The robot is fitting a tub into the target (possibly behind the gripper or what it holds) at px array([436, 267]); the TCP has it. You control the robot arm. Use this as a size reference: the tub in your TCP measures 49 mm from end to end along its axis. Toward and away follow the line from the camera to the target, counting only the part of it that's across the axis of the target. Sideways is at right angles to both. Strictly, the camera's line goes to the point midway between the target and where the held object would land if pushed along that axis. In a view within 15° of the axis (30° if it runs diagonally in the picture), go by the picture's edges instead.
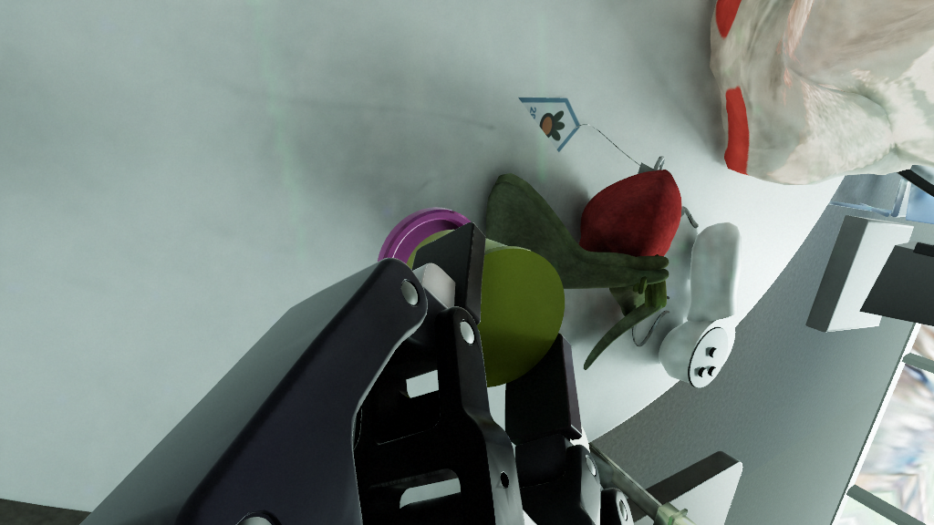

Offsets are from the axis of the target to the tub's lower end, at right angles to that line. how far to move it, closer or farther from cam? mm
farther, 3.0 mm
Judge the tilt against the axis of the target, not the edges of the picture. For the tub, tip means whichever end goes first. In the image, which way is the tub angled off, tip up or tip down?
Tip up
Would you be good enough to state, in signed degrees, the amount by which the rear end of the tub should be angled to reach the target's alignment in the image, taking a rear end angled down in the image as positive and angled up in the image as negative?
-4°
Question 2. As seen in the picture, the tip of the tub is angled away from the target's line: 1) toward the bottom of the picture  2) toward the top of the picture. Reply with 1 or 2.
2
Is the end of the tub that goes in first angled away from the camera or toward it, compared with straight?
away
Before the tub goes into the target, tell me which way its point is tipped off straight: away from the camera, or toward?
Away
